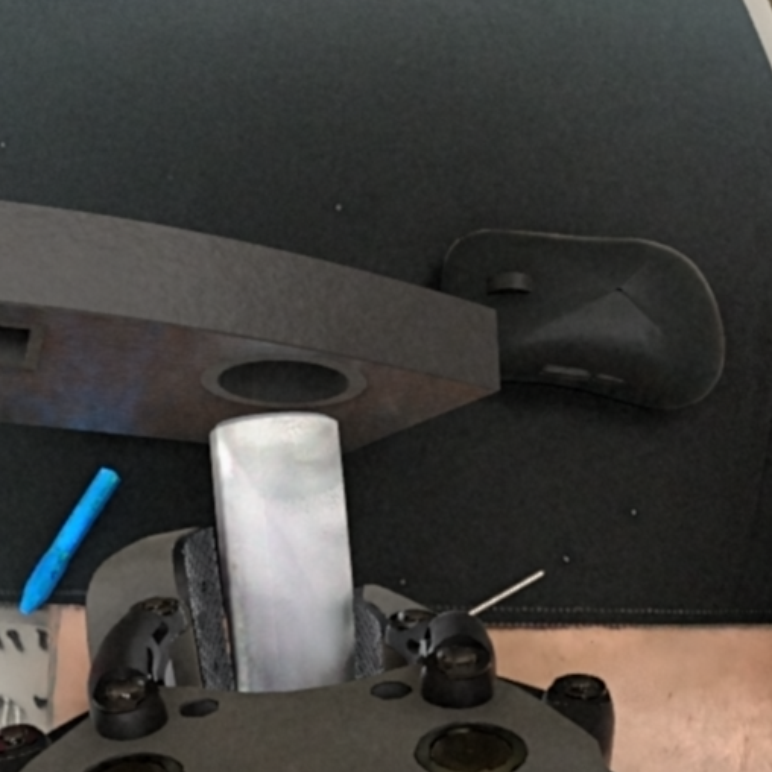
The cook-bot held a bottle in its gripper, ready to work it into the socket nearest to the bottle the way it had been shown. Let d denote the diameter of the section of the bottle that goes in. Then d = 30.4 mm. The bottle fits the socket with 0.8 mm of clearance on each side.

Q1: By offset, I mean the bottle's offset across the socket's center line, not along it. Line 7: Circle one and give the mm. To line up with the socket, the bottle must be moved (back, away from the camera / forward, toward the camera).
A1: Forward, toward the camera, 2 mm
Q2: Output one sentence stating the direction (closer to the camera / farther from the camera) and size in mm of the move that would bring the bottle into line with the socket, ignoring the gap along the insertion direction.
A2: Move it 2 mm closer to the camera.
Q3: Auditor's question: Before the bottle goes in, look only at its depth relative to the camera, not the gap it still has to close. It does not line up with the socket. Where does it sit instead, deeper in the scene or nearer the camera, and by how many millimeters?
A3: Deeper in the scene, 2 mm
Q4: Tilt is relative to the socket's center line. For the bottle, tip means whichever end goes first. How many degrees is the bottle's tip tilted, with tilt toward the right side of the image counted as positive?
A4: -7°
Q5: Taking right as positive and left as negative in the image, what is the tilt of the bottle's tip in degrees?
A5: -7°
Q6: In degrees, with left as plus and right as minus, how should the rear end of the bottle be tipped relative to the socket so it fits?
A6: +7°
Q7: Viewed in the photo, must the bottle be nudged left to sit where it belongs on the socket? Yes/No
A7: No
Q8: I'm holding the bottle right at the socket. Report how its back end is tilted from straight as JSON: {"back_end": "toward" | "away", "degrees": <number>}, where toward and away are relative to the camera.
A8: {"back_end": "away", "degrees": 6}
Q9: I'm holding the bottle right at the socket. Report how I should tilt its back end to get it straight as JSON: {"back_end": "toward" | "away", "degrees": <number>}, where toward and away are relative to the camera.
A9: {"back_end": "toward", "degrees": 6}
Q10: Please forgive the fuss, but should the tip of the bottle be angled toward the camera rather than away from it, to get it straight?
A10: No
